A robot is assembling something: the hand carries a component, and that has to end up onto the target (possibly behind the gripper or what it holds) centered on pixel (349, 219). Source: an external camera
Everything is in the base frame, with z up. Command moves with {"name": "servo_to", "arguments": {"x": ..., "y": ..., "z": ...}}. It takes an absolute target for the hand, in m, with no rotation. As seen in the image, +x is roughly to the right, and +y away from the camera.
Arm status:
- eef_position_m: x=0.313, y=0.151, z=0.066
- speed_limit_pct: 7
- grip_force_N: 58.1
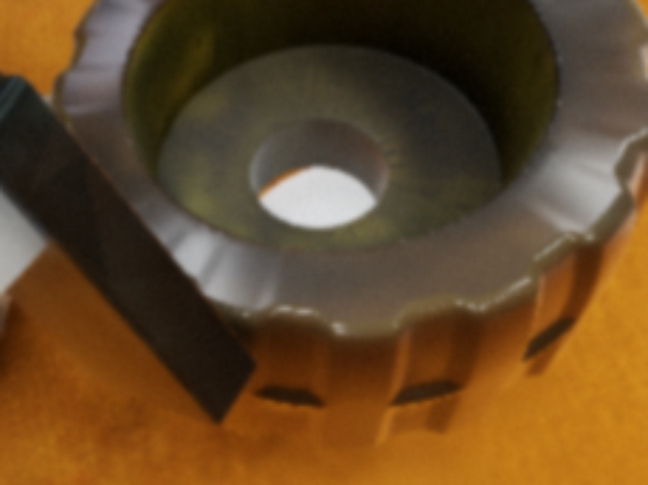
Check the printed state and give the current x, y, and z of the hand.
x=0.313, y=0.151, z=0.066
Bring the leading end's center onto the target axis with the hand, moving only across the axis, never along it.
{"name": "servo_to", "arguments": {"x": 0.318, "y": 0.155, "z": 0.066}}
